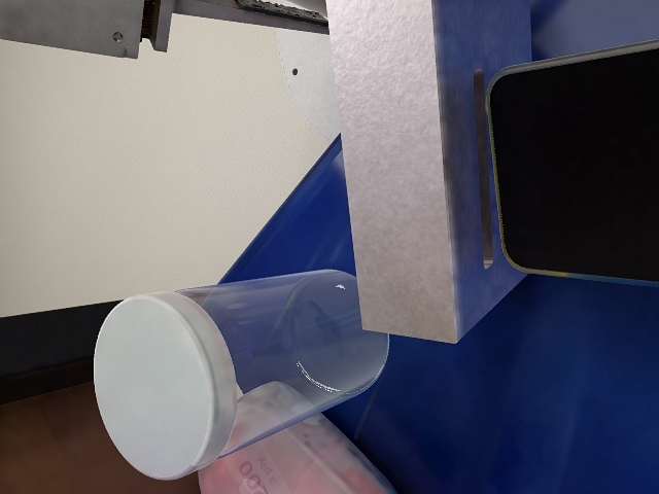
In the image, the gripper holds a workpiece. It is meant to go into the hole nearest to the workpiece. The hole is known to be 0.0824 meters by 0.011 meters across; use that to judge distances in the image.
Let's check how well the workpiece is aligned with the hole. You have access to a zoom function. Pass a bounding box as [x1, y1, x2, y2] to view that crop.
[269, 0, 659, 390]
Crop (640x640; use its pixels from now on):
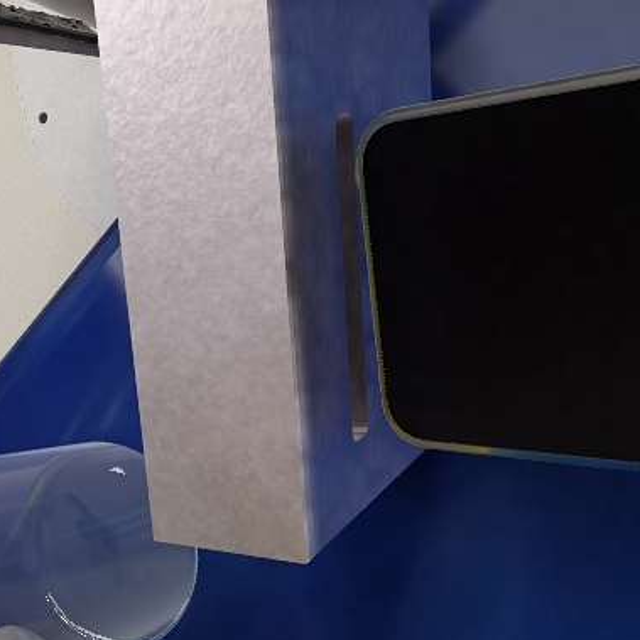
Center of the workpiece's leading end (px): (376, 283)
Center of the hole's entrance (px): (352, 282)
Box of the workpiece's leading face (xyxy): [353, 139, 398, 420]
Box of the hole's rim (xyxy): [336, 113, 367, 441]
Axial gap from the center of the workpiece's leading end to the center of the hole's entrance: 7.1 mm
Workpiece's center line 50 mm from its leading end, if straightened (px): (600, 279)
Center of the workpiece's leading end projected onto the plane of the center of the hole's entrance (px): (349, 284)
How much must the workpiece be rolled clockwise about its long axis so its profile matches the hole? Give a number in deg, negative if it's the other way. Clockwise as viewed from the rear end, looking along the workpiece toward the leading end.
1
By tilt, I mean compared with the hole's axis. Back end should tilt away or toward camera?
away
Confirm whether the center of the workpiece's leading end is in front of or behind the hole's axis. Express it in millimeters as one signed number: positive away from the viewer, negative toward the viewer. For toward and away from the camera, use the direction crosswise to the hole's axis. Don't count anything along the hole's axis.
-2.2
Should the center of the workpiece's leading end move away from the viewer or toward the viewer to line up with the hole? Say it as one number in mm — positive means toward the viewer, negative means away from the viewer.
-2.2
